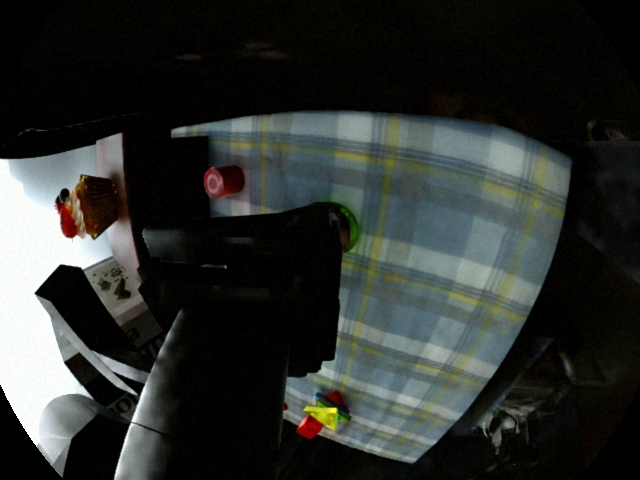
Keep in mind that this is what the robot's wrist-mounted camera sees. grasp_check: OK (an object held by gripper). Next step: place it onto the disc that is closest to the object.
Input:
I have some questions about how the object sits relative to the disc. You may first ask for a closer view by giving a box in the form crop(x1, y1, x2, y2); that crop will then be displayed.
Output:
crop(270, 190, 390, 310)
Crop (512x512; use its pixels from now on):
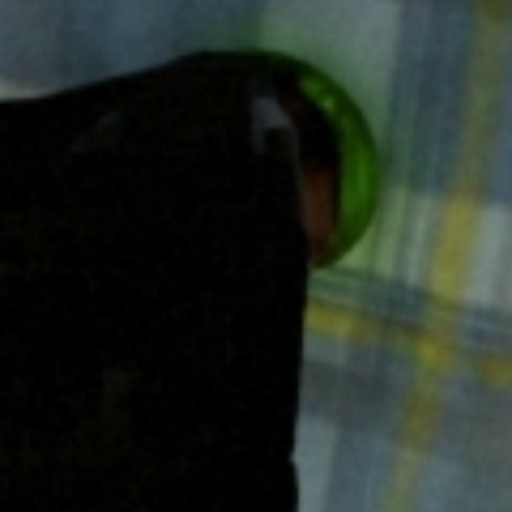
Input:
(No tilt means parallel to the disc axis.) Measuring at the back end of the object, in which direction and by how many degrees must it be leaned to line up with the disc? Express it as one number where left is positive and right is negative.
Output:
+4°
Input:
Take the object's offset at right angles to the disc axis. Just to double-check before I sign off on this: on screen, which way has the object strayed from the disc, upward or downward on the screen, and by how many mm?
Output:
Upward, 1.6 mm
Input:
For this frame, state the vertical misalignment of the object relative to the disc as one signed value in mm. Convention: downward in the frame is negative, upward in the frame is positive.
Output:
+1.6 mm
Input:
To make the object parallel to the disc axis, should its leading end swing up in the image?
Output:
No
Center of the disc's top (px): (253, 172)
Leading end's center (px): (230, 169)
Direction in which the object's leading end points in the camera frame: [0.36, -0.49, 0.80]
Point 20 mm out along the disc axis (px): (206, 206)
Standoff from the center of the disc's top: 4.5 mm
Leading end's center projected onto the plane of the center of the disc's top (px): (240, 162)
